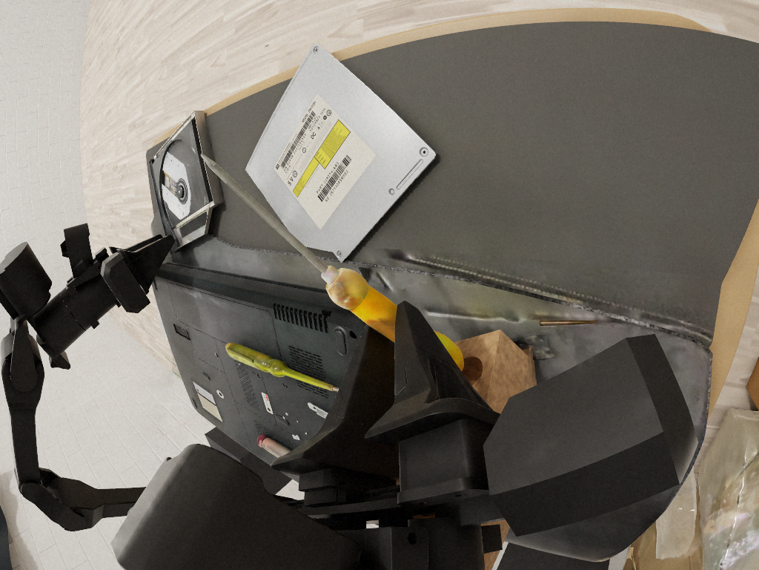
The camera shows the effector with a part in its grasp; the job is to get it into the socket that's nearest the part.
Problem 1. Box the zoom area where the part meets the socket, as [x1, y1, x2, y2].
[340, 260, 530, 450]
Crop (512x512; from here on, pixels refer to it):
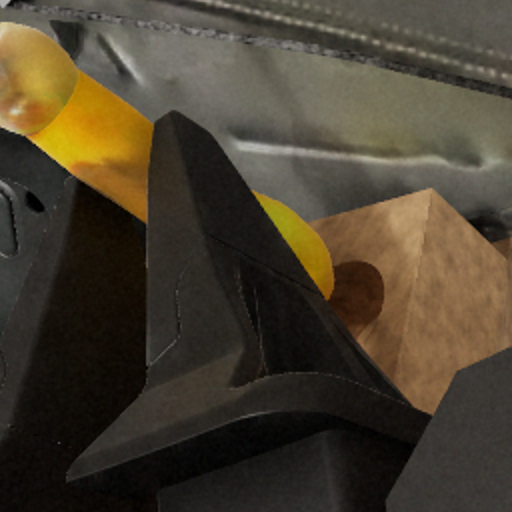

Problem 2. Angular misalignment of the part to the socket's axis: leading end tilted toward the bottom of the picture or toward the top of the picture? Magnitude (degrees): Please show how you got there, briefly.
Leading end at (311, 293)
50 mm back along its center line: (127, 152)
If it were straight, that would be at (125, 156)
The difference has a component of 4.2 px toward the top of the picture
At about 5.88 px/mm, that's 4.2 / 5.88 = 0.7 mm
Its rear end leans asin(0.7 / 50) = 1° that way, so its leading end points toward the bottom of the picture
Final answer: 1 degree down

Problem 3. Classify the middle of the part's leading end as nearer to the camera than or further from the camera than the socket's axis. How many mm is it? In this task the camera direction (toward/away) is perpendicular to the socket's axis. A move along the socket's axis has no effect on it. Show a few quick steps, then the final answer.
Leading end at (311, 293), socket at (335, 311)
Gap along the axis ≈ 2.0 mm
Pushed straight in, it lands at (317, 298)
Its miss has a component of 22.2 px further from the camera
Scale that way ≈ 3.27 px/mm
Offset = 22.2 / 3.27 = 6.8 mm
Final answer: 6.8 mm further
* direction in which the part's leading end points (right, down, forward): [0.73, 0.59, 0.35]
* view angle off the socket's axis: 49 degrees
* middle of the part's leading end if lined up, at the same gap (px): (328, 306)
